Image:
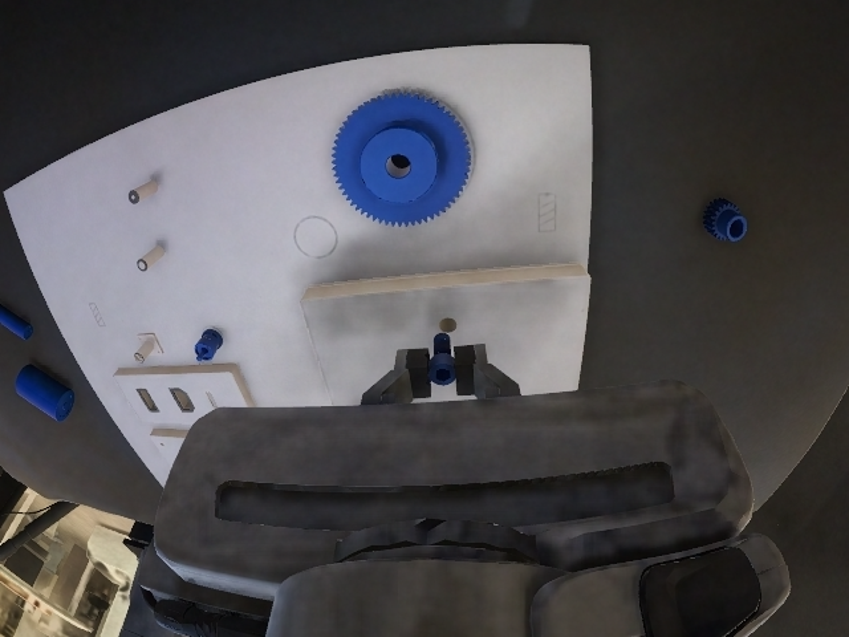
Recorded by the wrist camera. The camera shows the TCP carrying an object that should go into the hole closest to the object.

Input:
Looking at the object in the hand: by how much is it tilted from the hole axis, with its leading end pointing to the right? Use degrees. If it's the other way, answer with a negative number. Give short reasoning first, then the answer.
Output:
Leading end at (441, 338)
20 mm back along its center line: (441, 363)
If it were straight, that would be at (442, 363)
The difference has a component of 0.6 px to the left
At about 2.17 px/mm, that's 0.6 / 2.17 = 0.3 mm
Its back end leans asin(0.3 / 20) = 1° that way, so its leading end points to the right
Answer: 1
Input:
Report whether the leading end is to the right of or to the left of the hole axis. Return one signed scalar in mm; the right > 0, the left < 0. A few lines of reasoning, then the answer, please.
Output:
Leading end at (441, 338), hole at (448, 325)
Gap along the axis ≈ 9.7 mm
Pushed straight in, it lands at (441, 328)
Its miss has a component of 6.2 px to the left
Scale that way ≈ 1.93 px/mm
Offset = 6.2 / 1.93 = 3.2 mm
Answer: -3.2
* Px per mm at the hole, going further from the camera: 1.6
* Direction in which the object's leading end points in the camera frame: [0.04, -0.54, 0.84]
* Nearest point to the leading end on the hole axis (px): (448, 336)
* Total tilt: 1°
